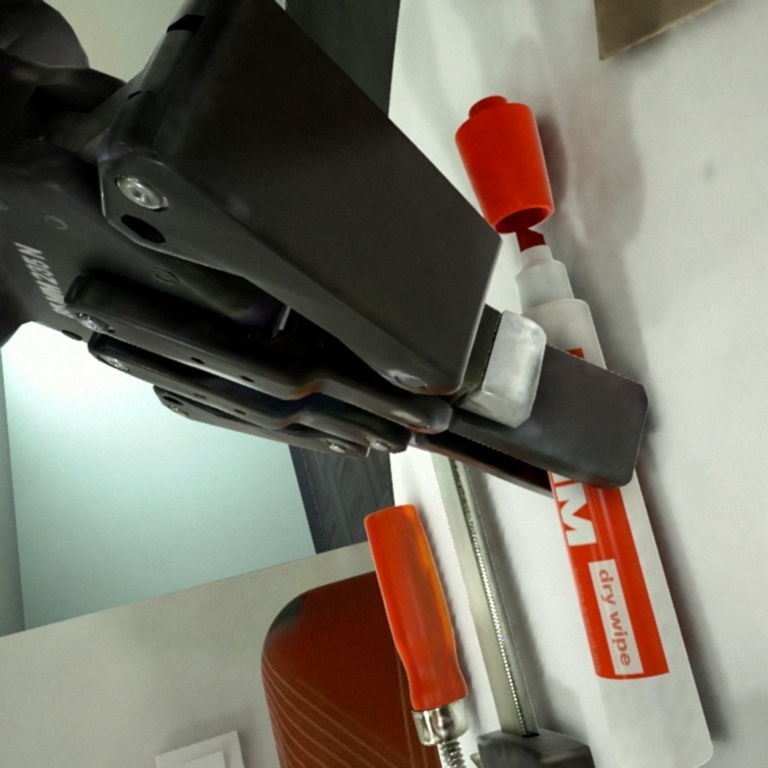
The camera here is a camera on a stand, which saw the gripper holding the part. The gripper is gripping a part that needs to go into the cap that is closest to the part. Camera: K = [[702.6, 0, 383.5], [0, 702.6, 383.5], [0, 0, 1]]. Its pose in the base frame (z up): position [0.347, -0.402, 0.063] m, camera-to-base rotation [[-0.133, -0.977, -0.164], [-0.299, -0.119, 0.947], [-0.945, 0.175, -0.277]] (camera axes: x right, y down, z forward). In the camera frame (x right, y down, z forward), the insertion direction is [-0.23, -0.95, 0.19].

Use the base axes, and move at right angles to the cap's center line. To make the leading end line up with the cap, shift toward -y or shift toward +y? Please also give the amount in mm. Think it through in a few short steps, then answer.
Move to the right ≈ -0.1 mm, along [0.18, -0.48, -0.86]
Move away from the viewer ≈ -3.8 mm, along [-0.31, 0.80, -0.51]
y: -0.1 × -0.48 + -3.8 × 0.8 = -3.0 mm
Answer: -y, 3.0 mm

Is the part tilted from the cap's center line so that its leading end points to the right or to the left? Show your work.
Leading end at (524, 228)
50 mm back along its center line: (580, 446)
If it were straight, that would be at (587, 444)
The difference has a component of 7.8 px to the left
At about 4.88 px/mm, that's 7.8 / 4.88 = 1.6 mm
Its tail end leans asin(1.6 / 50) = 2° that way, so its leading end points to the right
Answer: Right

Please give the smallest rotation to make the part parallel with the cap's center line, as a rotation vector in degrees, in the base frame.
[1, -2, 0]

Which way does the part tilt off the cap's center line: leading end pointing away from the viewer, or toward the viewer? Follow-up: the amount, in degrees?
Away, 1 deg

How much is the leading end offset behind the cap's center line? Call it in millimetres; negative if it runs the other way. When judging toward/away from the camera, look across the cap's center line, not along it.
3.8

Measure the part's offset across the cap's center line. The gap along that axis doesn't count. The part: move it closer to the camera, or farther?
Closer

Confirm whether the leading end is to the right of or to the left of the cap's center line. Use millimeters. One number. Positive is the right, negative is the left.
0.1

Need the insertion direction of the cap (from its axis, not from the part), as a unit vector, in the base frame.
[0.93, 0.36, 0.00]

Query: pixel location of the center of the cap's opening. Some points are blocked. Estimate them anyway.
(521, 220)

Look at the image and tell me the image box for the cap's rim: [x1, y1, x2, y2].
[494, 207, 548, 233]

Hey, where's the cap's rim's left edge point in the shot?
(494, 229)

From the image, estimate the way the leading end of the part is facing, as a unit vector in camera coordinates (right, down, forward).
[-0.20, -0.96, 0.20]

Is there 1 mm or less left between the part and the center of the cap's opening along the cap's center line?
Yes

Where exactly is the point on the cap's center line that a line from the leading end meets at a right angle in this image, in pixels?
(522, 223)
